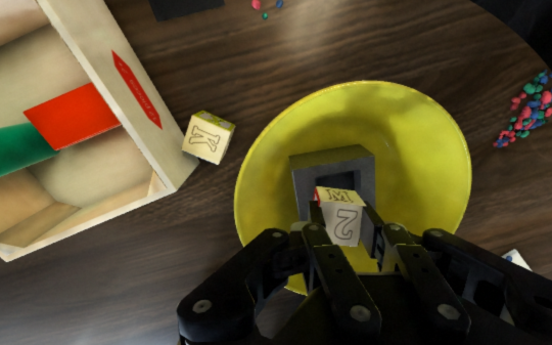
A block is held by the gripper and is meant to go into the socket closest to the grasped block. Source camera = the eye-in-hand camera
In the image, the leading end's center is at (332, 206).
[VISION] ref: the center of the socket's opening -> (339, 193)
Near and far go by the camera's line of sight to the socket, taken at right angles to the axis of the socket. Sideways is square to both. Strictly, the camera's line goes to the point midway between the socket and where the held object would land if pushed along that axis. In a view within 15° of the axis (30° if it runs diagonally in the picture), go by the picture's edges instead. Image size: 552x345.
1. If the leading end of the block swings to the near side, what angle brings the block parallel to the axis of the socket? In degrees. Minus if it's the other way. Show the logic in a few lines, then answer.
Leading end at (332, 206)
30 mm back along its center line: (339, 223)
If it were straight, that would be at (342, 228)
The difference has a component of 5.5 px to the near side
At about 1.28 px/mm, that's 5.5 / 1.28 = 4.3 mm
Its rear end leans asin(4.3 / 30) = 8° that way, so its leading end points to the far side
Answer: 8

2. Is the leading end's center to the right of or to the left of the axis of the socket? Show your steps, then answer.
Leading end at (332, 206), socket at (339, 193)
Gap along the axis ≈ 15.2 mm
Pushed straight in, it lands at (327, 197)
Its miss has a component of 12.0 px left
Scale that way ≈ 1.23 px/mm
Offset = 12.0 / 1.23 = 9.8 mm
Answer: Left

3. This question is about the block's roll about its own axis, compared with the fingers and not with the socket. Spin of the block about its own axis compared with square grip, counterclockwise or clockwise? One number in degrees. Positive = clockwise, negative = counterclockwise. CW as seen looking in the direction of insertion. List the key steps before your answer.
Across its leading end, its midline runs from (311, 204) to (352, 209)
Square in the fingers, that would run from (311, 206) to (352, 206)
So it's rolled about 7° clockwise
Answer: 7

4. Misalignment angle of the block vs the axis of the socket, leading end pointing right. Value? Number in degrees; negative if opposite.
0

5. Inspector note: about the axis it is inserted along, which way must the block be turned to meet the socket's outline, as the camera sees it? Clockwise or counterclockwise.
counterclockwise

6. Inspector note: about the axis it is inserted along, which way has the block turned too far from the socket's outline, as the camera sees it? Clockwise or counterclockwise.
clockwise
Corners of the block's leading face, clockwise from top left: (314, 185), (356, 190), (348, 226), (308, 222)
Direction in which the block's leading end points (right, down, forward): [-0.04, -0.28, 0.96]
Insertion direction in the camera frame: [-0.11, -0.40, 0.91]
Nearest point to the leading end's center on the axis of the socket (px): (344, 201)
